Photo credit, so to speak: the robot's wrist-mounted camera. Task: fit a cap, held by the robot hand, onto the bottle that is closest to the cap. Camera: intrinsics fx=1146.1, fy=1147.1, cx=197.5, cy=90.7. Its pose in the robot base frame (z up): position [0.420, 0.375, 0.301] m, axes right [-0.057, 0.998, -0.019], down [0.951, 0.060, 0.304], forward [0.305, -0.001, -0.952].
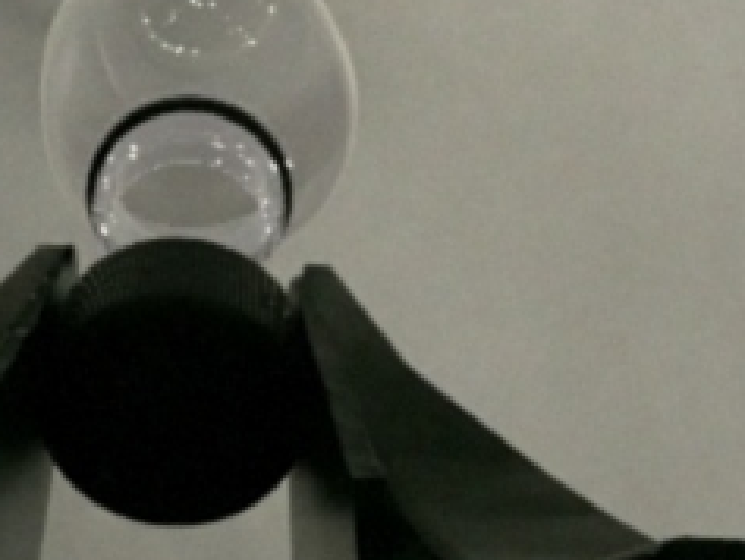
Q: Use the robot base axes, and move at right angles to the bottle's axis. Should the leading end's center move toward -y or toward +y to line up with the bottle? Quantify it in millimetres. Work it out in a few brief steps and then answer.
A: Move to the right ≈ 0.2 mm, along [0.01, 1.00, 0.00]
Move further from the camera ≈ -3.9 mm, along [1.00, -0.01, 0.00]
y: 0.2 × 1.0 + -3.9 × -0.01 = 0.2 mm
=> +y, 0.2 mm
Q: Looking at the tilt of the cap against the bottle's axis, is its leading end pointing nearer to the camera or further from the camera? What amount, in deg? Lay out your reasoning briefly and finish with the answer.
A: Leading end at [178, 349]
10 mm back along its center line: [174, 399]
If it were straight, that would be at [175, 396]
The difference has a component of 2.7 px further from the camera
At about 7.88 px/mm, that's 2.7 / 7.88 = 0.3 mm
Its rear end leans asin(0.3 / 10) = 2° that way, so its leading end points nearer to the camera
=> nearer, 2°
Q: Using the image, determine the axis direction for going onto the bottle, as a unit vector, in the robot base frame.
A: [0.00, 0.00, -1.00]
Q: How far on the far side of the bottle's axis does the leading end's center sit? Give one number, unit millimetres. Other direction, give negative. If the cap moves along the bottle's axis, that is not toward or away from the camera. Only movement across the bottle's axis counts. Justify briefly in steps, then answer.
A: Leading end at [178, 349], bottle at [187, 238]
Gap along the axis ≈ 22.6 mm
Pushed straight on, it lands at [184, 264]
Its miss has a component of 25.8 px further from the camera
Scale that way ≈ 6.64 px/mm
Offset = 25.8 / 6.64 = 3.9 mm
=> 3.9
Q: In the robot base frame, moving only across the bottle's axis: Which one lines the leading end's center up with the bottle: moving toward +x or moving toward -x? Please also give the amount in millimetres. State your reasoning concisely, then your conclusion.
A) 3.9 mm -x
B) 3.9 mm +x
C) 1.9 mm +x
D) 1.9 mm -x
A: Move to the right ≈ 0.2 mm, along [0.01, 1.00, 0.00]
Move further from the camera ≈ -3.9 mm, along [1.00, -0.01, 0.00]
x: 0.2 × 0.01 + -3.9 × 1.0 = -3.9 mm
=> A
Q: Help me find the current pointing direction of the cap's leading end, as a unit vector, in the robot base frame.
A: [-0.03, 0.01, -1.00]
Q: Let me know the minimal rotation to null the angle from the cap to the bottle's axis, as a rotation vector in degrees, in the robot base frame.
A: [-1, -2, 0]
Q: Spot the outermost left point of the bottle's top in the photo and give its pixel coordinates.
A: [95, 232]
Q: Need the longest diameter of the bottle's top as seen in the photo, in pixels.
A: 182 px
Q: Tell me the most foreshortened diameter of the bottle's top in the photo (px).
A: 164 px
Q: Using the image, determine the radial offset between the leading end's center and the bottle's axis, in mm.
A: 3.9 mm
